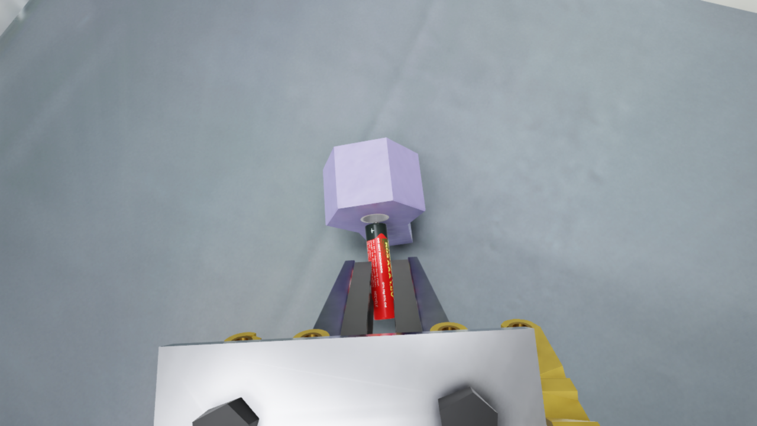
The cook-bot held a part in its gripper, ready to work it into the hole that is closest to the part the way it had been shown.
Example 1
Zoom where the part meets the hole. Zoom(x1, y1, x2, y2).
zoom(310, 180, 430, 300)
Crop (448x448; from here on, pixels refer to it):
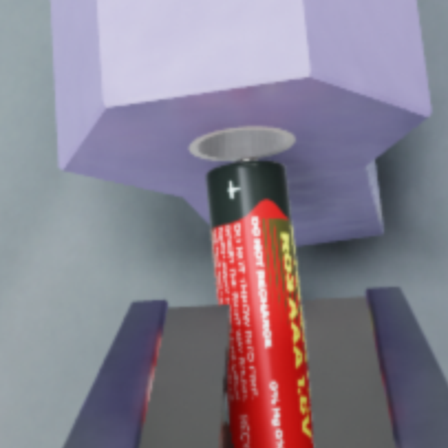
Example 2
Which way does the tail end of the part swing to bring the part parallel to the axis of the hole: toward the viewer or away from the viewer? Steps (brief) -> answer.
If it were straight, the part would be seen about 73° from end-on
It's seen about 78° from end-on
Its tail end leans 78 - 73 = 5° away from the viewer, so its leading end points toward the viewer
Answer: Toward
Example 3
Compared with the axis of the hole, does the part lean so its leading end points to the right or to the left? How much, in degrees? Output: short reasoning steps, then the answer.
Leading end at (244, 161)
30 mm back along its center line: (269, 399)
If it were straight, that would be at (266, 397)
The difference has a component of 3.0 px to the right
At about 8.23 px/mm, that's 3.0 / 8.23 = 0.4 mm
Its tail end leans asin(0.4 / 30) = 1° that way, so its leading end points to the left
Answer: Left, 1°
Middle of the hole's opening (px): (242, 144)
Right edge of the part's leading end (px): (284, 157)
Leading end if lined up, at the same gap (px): (243, 162)
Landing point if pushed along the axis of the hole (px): (242, 143)
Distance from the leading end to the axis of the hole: 0.4 mm
